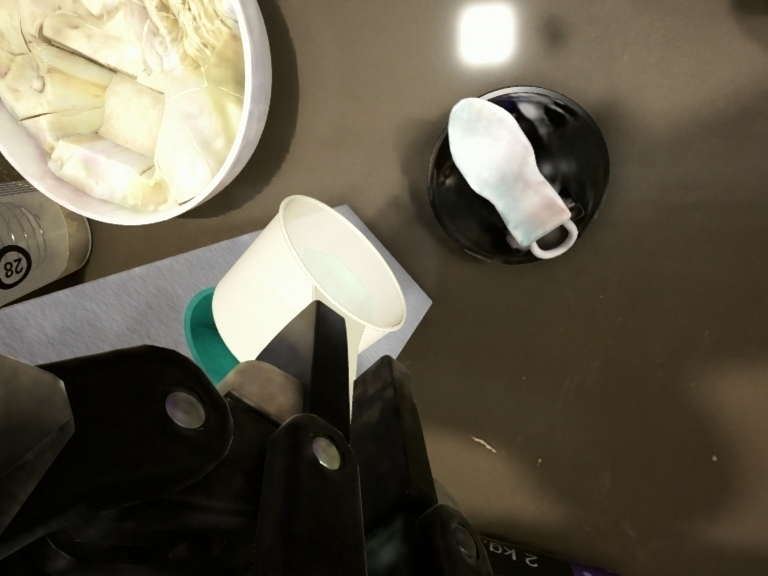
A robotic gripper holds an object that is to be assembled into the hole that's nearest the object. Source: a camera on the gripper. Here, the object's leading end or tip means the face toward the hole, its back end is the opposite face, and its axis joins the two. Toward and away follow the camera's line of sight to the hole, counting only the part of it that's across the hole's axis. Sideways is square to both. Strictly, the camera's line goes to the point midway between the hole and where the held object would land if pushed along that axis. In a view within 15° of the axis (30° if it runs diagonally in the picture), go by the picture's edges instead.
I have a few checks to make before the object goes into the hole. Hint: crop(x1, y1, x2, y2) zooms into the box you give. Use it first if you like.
crop(140, 220, 420, 500)
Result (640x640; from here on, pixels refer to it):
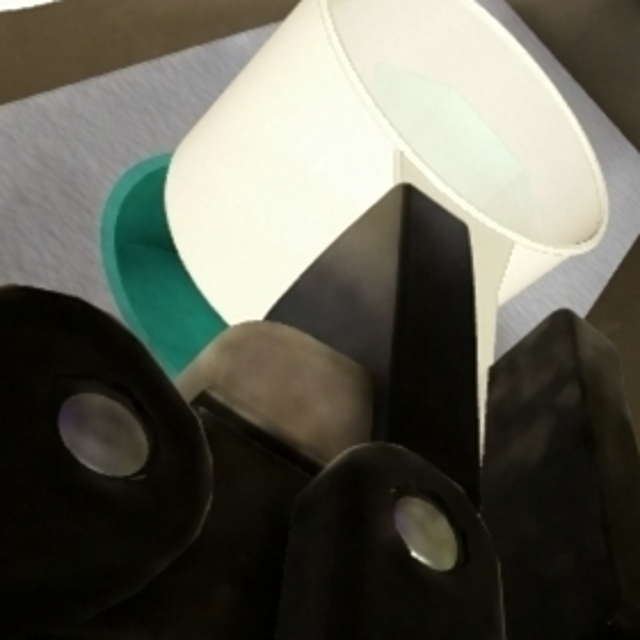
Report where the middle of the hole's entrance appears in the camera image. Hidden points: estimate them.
[264, 291]
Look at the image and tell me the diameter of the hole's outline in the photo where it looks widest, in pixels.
329 px
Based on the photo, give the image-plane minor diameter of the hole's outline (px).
207 px
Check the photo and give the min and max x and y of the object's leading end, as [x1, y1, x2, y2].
[160, 132, 415, 392]
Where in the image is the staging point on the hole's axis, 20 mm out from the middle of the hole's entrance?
[351, 209]
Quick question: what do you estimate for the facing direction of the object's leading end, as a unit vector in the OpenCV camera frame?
[-0.71, 0.60, 0.37]
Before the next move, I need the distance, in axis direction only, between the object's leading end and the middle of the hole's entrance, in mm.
9.7 mm
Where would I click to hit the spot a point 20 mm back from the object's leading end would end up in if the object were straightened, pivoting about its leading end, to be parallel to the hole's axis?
[389, 169]
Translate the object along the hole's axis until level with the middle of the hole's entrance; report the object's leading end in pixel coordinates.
[256, 295]
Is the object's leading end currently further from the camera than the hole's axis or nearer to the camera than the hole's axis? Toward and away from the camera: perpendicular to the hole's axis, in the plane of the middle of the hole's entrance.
Nearer
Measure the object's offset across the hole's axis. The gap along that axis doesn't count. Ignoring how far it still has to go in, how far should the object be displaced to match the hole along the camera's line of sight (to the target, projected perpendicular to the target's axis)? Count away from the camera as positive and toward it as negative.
+1.9 mm
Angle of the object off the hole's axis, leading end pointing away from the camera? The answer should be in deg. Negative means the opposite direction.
-0.8
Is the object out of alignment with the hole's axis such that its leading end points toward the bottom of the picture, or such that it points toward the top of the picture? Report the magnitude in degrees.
Up, 0.7 deg
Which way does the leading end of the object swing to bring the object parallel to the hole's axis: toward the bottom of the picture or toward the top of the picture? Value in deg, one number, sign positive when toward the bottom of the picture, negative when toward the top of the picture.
0.7
